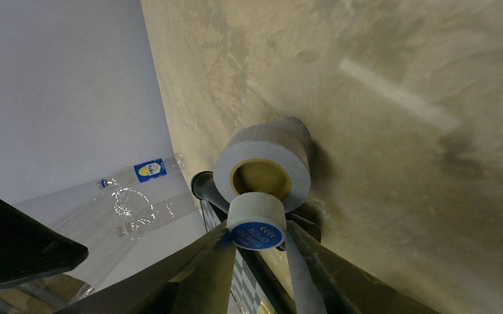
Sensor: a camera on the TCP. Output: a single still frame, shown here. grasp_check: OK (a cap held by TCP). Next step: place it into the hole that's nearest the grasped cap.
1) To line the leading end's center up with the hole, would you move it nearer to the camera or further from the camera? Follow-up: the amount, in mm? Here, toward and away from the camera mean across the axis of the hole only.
nearer, 11.6 mm
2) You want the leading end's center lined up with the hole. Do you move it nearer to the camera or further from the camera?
nearer
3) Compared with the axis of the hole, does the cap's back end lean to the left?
no
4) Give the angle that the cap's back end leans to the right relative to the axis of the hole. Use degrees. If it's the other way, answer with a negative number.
8
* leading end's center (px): x=256, y=209
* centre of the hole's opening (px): x=259, y=184
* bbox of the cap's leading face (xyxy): [229, 191, 283, 225]
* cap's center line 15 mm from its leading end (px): x=256, y=236
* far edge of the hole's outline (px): x=255, y=203
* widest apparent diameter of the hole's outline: 56 px
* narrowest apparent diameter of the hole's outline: 41 px
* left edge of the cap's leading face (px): x=229, y=207
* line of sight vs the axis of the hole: 43°
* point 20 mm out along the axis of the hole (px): x=253, y=213
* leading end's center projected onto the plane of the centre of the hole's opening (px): x=258, y=199
